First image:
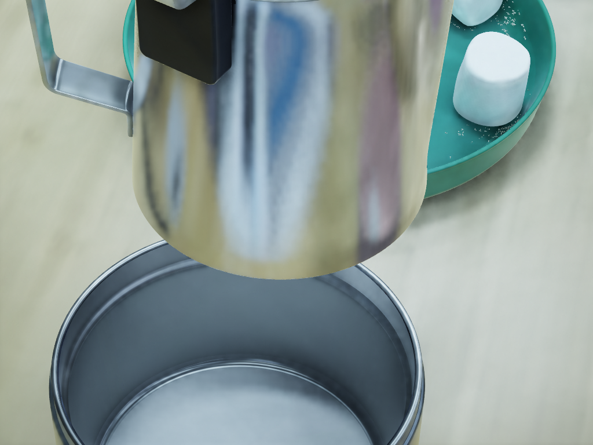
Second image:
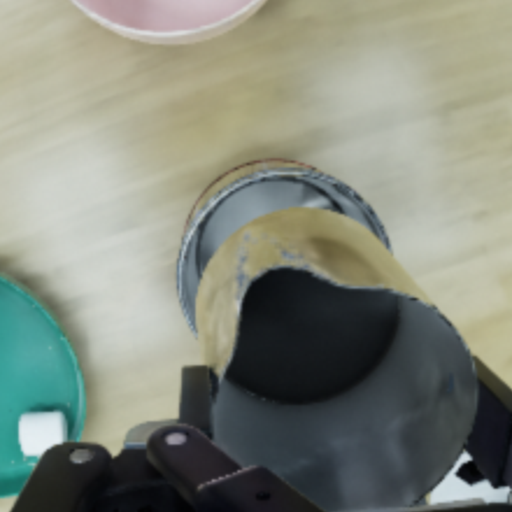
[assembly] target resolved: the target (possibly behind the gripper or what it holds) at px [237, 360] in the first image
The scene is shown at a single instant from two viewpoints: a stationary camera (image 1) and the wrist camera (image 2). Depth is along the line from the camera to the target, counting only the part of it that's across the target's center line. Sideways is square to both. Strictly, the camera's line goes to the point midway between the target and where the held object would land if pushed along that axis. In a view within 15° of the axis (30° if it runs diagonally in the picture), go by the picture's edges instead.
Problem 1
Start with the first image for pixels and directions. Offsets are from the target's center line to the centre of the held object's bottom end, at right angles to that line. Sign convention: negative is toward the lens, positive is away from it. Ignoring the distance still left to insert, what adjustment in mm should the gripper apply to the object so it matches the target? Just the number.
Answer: 1.0
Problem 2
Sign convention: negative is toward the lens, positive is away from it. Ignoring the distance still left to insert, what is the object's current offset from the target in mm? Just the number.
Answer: -1.0
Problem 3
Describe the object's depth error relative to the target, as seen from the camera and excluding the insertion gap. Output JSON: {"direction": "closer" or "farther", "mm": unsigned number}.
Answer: {"direction": "closer", "mm": 1.0}
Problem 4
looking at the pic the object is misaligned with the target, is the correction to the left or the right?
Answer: to the left
